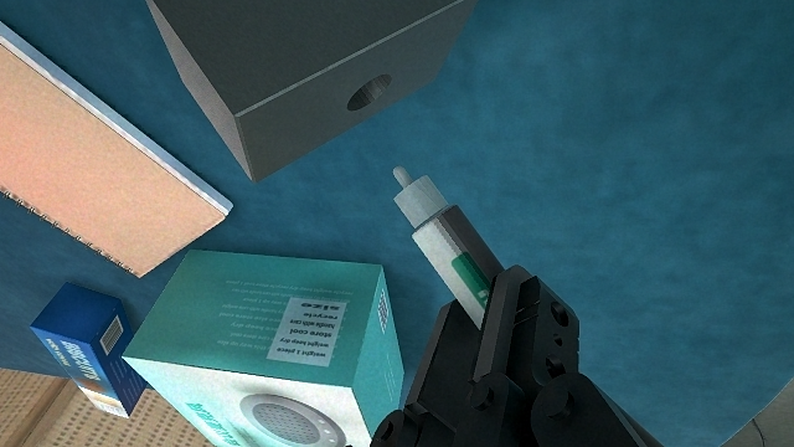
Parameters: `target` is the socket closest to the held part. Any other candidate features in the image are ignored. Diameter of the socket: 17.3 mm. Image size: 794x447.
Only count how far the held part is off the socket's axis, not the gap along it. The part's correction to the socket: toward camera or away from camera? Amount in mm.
Away from camera, 7.9 mm.
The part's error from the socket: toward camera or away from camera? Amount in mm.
Toward camera, 7.9 mm.
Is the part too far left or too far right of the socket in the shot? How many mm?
Left, 6.8 mm
